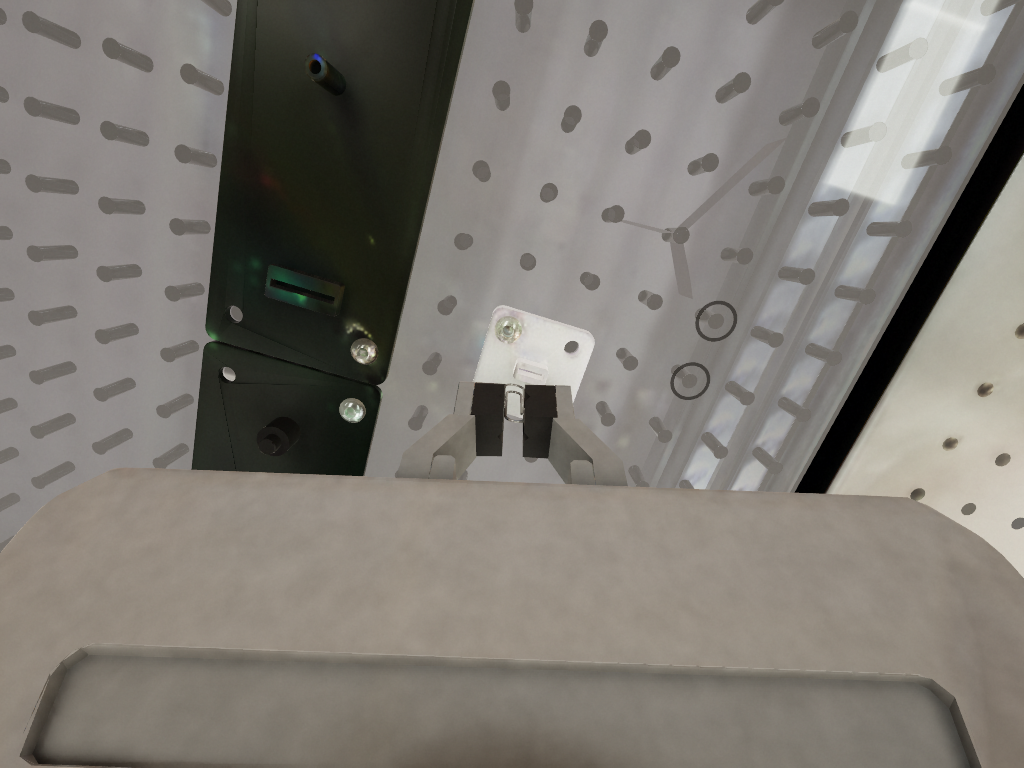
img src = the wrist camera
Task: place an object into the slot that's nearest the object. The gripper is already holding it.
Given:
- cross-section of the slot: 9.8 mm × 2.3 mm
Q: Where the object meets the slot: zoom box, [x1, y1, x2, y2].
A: [470, 340, 570, 440]
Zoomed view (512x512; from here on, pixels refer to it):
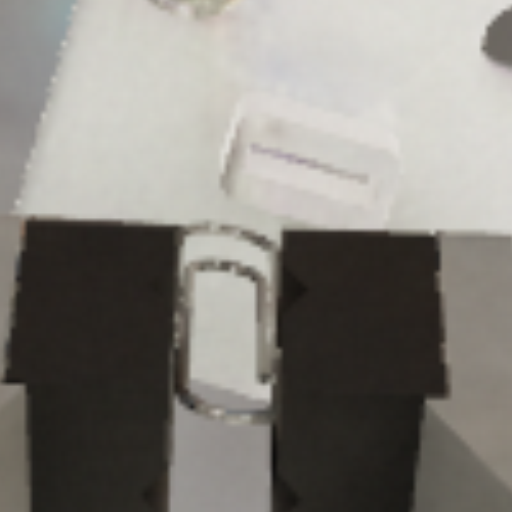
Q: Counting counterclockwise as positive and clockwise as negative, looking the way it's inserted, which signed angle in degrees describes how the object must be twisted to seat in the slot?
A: -7°
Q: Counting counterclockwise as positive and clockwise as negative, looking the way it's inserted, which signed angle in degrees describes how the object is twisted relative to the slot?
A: 7°
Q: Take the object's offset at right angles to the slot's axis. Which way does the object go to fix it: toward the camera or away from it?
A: Toward the camera, 2.5 mm.
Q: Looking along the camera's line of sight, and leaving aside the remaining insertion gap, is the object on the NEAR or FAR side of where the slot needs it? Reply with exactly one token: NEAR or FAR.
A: FAR
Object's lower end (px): x=226, y=228
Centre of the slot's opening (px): x=311, y=176
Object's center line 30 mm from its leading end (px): x=222, y=387
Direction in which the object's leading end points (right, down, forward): [0.01, -0.31, 0.95]
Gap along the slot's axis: 3.7 mm
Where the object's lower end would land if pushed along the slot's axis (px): x=227, y=212
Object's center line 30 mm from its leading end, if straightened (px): x=224, y=385
